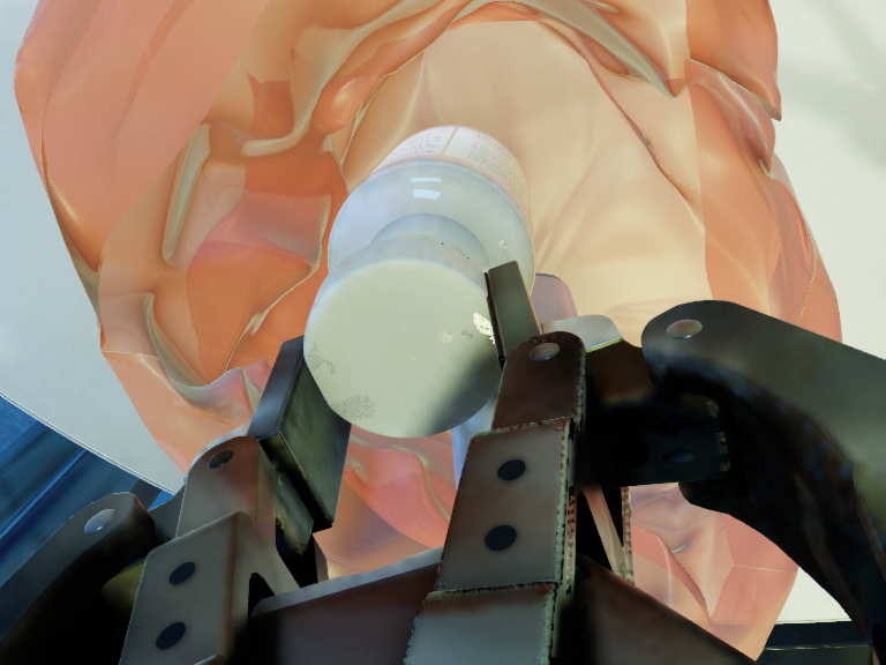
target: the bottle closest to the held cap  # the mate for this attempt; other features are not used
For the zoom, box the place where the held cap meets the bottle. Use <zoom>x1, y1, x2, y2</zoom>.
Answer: <zoom>280, 160, 550, 430</zoom>
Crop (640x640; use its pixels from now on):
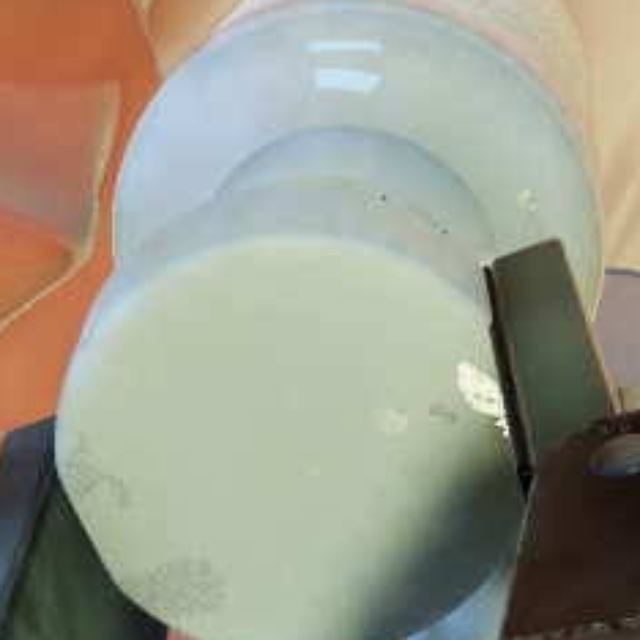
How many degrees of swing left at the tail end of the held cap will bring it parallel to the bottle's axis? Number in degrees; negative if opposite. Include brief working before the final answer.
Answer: Leading end at (301,401)
10 mm back along its center line: (298,456)
If it were straight, that would be at (283,451)
The difference has a component of 15.4 px right
At about 12.27 px/mm, that's 15.4 / 12.27 = 1.3 mm
Its tail end leans asin(1.3 / 10) = 7° that way, so its leading end points left
Answer: 7
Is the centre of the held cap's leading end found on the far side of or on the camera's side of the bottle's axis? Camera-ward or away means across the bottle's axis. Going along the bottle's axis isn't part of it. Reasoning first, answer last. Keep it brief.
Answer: Leading end at (301,401), bottle at (328,327)
Gap along the axis ≈ 21.4 mm
Pushed straight on, it lands at (333,313)
Its miss has a component of 15.1 px towards the camera
Scale that way ≈ 9.35 px/mm
Offset = 15.1 / 9.35 = 1.6 mm
Answer: camera's side
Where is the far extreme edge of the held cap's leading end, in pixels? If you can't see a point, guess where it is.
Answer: (236,583)
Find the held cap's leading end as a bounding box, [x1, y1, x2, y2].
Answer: [75, 185, 527, 592]
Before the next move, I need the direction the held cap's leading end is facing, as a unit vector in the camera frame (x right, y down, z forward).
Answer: [-0.02, -0.45, 0.89]
